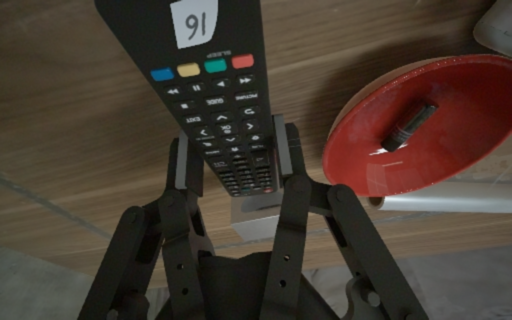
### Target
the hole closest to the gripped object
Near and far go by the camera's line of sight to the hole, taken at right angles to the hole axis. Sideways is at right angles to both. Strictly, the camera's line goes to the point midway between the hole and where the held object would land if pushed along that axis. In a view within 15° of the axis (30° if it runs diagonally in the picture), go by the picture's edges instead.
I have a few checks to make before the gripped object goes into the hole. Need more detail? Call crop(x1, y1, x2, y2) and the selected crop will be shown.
crop(90, 30, 330, 270)
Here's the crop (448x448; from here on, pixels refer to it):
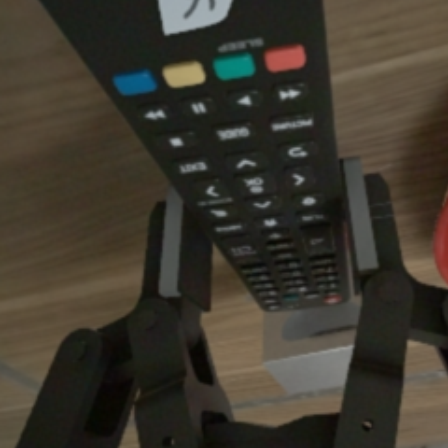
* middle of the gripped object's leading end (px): (306, 298)
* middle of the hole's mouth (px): (322, 319)
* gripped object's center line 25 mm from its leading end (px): (299, 276)
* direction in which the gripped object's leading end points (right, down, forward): [0.13, 0.50, 0.86]
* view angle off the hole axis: 34°
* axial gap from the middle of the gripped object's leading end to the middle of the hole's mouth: 21.7 mm
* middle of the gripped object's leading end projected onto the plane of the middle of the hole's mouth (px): (318, 320)
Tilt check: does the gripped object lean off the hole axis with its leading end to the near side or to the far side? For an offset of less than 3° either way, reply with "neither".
far side
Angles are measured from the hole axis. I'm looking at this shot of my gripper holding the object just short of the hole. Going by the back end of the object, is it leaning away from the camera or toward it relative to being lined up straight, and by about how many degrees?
Toward the camera, 15°
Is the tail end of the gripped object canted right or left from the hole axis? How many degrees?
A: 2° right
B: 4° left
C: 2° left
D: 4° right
D
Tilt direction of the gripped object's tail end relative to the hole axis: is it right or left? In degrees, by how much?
4° right
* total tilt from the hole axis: 15°
